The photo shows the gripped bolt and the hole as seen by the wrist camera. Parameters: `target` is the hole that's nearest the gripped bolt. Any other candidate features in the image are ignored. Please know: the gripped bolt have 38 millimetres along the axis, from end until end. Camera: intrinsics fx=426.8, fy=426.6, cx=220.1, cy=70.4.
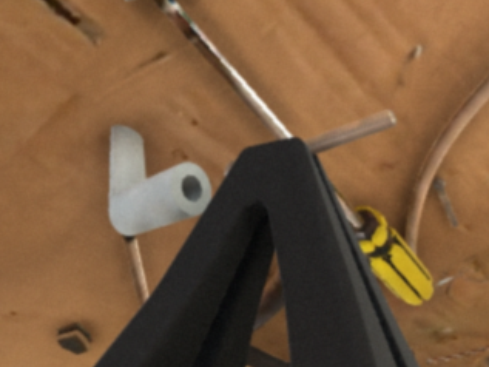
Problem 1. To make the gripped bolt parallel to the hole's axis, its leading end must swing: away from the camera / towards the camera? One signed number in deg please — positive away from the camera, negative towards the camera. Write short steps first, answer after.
If it were straight, the gripped bolt would be seen about 47° from end-on
It's seen about 61° from end-on
Its back end leans 61 - 47 = 14° away from the camera, so its leading end points towards the camera
=> 14
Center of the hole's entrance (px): [191, 188]
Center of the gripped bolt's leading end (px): [228, 176]
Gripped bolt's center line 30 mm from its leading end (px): [354, 129]
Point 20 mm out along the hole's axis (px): [251, 165]
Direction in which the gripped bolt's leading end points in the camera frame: [-0.81, 0.41, 0.42]
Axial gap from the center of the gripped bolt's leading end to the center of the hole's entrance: 12.7 mm
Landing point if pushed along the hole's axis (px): [192, 189]
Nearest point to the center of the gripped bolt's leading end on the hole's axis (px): [227, 174]
